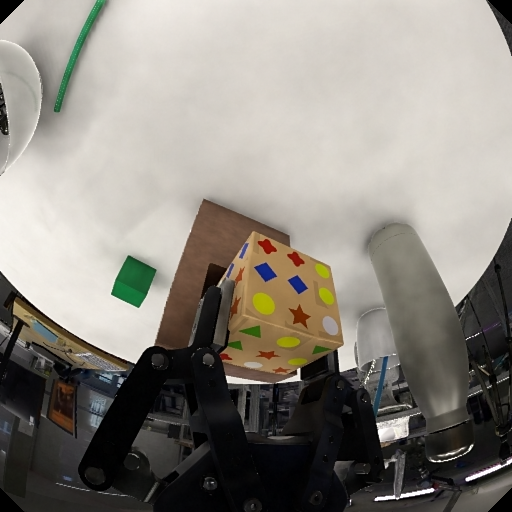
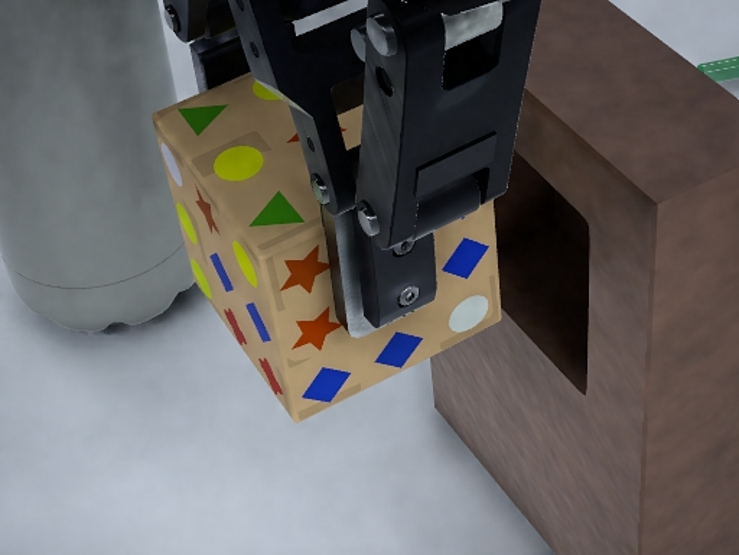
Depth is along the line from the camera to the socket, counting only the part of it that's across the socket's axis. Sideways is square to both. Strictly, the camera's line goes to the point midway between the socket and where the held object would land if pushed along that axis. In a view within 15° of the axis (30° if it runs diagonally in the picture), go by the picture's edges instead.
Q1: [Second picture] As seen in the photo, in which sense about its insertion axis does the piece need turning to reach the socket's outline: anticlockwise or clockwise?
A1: anticlockwise
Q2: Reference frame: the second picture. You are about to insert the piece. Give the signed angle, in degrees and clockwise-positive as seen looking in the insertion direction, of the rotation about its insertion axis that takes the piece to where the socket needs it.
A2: -1.6°
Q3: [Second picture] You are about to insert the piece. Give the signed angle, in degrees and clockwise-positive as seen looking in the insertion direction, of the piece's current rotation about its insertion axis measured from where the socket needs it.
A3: +1.6°
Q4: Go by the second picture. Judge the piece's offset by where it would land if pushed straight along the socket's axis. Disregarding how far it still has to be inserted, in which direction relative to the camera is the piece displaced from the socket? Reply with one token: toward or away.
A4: toward
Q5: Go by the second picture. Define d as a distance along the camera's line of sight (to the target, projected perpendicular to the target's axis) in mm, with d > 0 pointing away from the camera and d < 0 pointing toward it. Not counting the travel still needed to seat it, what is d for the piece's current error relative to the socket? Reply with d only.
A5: -20.9
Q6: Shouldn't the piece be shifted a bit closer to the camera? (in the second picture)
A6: No
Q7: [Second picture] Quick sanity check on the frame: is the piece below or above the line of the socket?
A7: Above
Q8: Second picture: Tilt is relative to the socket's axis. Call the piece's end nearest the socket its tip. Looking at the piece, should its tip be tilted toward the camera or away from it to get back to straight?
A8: away
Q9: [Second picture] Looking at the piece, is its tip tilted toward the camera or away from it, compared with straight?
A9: toward
